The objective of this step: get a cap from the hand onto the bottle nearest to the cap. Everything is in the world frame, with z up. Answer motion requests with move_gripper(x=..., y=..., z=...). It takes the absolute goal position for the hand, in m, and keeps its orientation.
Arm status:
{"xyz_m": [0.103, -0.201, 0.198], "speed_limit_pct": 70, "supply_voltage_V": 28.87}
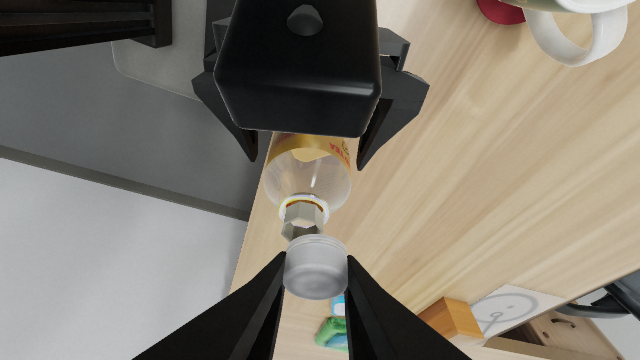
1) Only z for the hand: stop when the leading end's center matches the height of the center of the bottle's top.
move_gripper(x=0.103, y=-0.201, z=0.181)
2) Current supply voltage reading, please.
28.87 V
